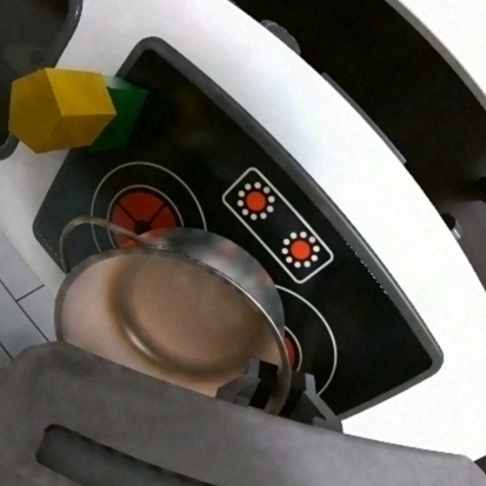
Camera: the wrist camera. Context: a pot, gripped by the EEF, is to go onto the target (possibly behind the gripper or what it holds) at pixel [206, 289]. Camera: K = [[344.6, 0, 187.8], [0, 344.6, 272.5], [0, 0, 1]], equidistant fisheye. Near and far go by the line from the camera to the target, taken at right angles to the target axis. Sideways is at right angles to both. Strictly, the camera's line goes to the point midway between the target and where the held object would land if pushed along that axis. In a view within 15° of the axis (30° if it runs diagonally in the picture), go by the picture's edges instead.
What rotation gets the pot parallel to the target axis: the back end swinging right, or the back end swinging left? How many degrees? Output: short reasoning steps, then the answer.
Leading end at (193, 308)
50 mm back along its center line: (161, 363)
If it were straight, that would be at (149, 356)
The difference has a component of 13.6 px right
At about 2.1 px/mm, that's 13.6 / 2.1 = 6.5 mm
Its back end leans asin(6.5 / 50) = 7° that way, so its leading end points left
Final answer: Left, 7 degrees
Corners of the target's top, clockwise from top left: (147, 44), (436, 365), (243, 451), (36, 230)
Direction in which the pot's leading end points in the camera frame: [0.31, -0.45, 0.84]
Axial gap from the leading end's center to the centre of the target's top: 24.1 mm
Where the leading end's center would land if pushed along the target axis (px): (208, 291)
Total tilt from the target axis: 8 degrees
